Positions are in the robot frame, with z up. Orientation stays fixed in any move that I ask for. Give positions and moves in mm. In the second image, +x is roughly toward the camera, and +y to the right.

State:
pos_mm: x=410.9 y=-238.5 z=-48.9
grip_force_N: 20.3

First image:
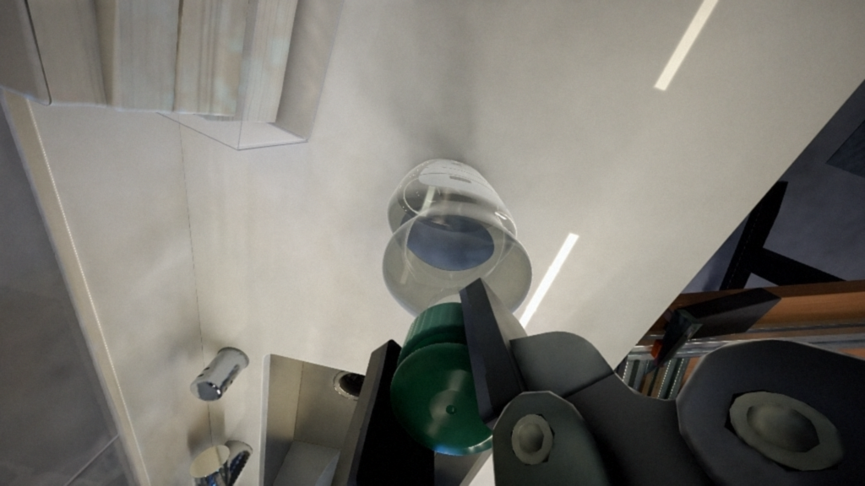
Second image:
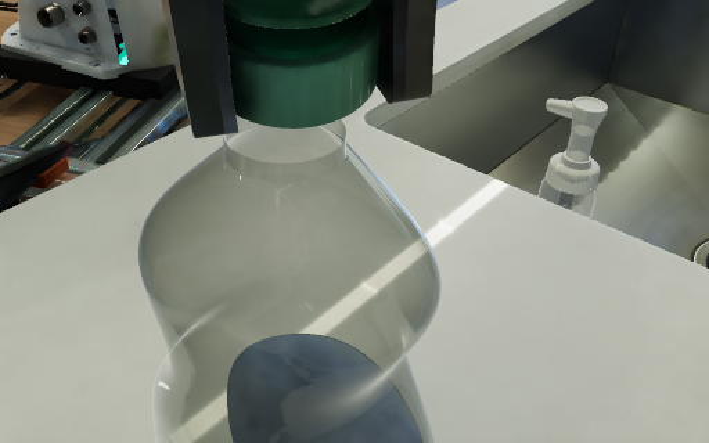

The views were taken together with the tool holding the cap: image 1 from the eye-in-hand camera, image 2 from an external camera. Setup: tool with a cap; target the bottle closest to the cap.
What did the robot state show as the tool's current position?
x=410.9 y=-238.5 z=-48.9
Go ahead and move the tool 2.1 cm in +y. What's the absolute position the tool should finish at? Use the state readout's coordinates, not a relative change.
x=410.9 y=-217.5 z=-48.9
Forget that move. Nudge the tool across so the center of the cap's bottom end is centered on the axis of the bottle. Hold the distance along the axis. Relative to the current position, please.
x=-2.4 y=-1.8 z=0.0
